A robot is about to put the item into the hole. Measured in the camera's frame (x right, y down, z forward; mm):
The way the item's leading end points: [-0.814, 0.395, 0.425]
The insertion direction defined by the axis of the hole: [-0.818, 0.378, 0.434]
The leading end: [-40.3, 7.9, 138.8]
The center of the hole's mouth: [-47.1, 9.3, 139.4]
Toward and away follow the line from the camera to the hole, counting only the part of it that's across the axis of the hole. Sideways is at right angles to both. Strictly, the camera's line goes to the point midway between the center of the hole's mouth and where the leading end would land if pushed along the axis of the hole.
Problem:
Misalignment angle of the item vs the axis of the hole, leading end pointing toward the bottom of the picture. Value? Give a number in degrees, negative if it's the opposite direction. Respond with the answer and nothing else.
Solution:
1
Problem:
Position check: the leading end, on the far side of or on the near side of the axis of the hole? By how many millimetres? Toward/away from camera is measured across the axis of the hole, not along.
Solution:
2 mm to the far side
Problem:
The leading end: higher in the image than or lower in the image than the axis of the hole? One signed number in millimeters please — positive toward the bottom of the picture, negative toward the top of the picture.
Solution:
2
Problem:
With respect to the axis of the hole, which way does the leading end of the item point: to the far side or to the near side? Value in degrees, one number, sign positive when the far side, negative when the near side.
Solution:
-1
